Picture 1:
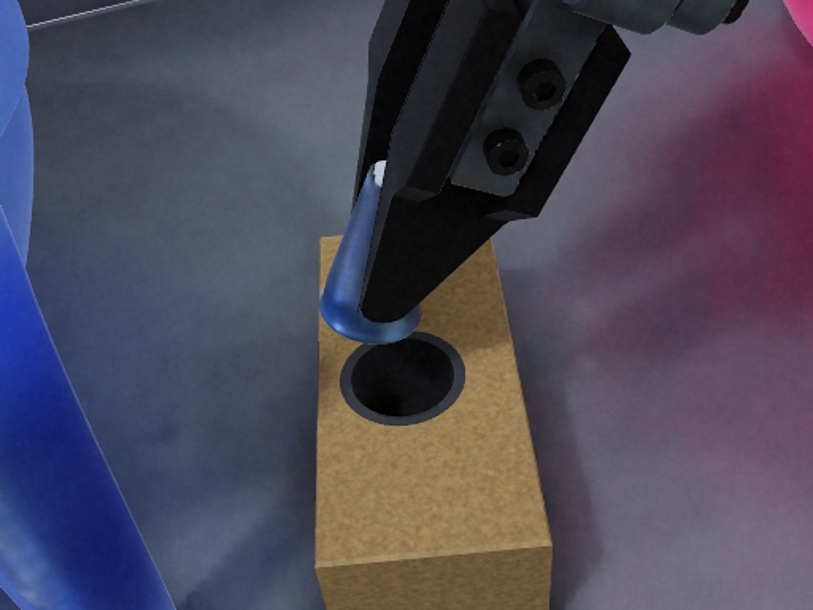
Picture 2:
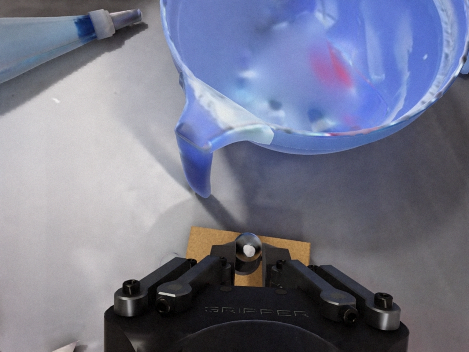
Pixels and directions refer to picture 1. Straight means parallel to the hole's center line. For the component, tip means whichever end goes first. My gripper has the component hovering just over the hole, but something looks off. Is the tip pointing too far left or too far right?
Too far left.

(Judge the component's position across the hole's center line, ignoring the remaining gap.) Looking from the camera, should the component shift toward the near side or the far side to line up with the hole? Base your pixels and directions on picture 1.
Near side

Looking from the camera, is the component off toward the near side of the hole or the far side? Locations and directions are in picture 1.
Far side

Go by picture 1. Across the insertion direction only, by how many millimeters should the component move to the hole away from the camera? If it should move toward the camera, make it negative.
-1.9 mm

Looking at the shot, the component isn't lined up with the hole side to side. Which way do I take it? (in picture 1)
Right
